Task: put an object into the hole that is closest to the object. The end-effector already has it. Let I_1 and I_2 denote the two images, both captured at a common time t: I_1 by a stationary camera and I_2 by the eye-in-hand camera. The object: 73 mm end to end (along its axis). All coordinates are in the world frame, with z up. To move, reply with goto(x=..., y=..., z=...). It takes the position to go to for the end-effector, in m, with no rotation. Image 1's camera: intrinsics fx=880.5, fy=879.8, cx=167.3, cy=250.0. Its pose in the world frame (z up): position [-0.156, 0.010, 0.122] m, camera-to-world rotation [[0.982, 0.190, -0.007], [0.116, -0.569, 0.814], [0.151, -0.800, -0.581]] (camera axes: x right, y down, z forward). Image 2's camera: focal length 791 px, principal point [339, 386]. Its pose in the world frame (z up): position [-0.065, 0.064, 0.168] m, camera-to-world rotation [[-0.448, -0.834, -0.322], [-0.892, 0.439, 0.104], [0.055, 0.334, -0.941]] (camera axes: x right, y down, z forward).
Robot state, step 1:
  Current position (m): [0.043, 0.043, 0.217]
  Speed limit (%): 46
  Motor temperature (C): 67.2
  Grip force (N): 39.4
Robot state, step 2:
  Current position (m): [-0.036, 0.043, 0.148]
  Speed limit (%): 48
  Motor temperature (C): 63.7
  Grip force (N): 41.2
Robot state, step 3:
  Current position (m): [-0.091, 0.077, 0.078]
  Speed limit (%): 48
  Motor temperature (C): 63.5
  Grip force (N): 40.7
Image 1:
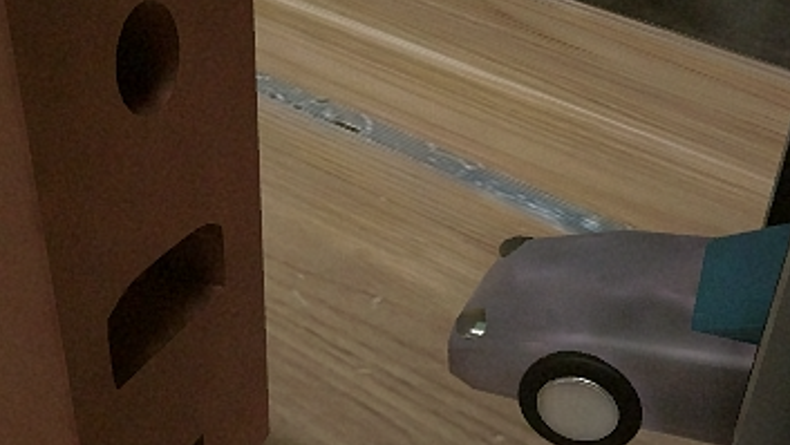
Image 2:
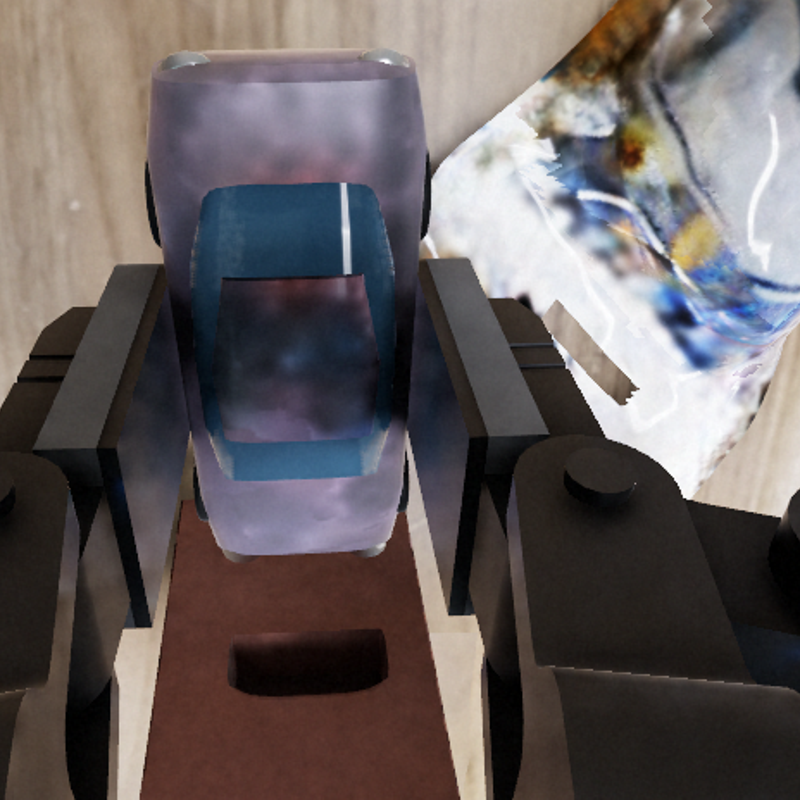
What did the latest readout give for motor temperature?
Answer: 63.5 C

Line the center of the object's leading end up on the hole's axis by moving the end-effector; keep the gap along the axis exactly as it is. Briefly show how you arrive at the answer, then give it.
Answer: Now at [-0.091, 0.077, 0.078]
Move by [0.002, -0.001, -0.009]
x: -0.091 + 0.002 = -0.089
y: 0.077 - 0.001 = 0.076
z: 0.078 - 0.009 = 0.069
Answer: goto(x=-0.089, y=0.076, z=0.069)

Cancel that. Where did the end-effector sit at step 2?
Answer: [-0.036, 0.043, 0.148]
